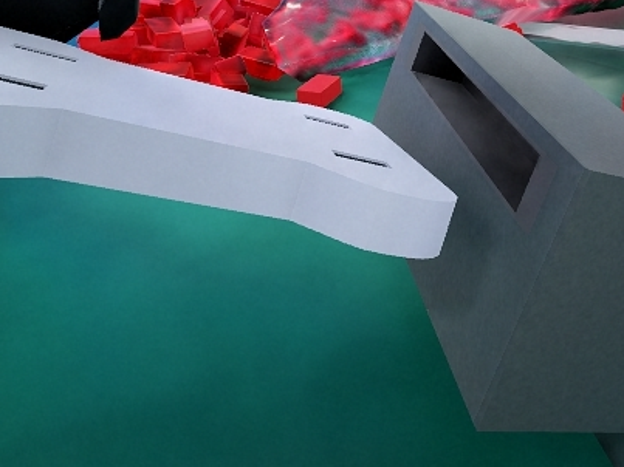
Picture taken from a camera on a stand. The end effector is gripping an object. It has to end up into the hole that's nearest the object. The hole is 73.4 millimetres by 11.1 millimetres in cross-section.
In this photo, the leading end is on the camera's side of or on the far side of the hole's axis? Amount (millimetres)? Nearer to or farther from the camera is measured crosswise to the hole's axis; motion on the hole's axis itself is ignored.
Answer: Far side, 0.5 mm
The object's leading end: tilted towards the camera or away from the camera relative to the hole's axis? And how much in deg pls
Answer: Towards, 0.2°
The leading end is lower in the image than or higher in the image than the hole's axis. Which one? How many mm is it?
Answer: Lower, 17.5 mm
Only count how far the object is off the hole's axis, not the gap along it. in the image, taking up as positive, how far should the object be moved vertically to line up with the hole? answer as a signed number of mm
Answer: +17.5 mm
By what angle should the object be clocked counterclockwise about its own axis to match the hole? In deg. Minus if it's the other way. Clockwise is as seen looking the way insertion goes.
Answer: -11.6
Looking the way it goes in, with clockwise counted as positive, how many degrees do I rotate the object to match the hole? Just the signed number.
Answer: +11.6
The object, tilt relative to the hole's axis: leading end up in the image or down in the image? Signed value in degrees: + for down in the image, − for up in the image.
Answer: 1.8
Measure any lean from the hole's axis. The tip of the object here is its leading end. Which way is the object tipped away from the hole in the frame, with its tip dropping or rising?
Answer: dropping
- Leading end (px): [400, 175]
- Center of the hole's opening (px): [460, 103]
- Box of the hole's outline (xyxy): [410, 30, 540, 213]
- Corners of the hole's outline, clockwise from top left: [424, 30], [540, 154], [515, 213], [410, 70]
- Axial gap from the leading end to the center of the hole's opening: 9.5 mm
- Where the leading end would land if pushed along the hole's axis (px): [442, 183]
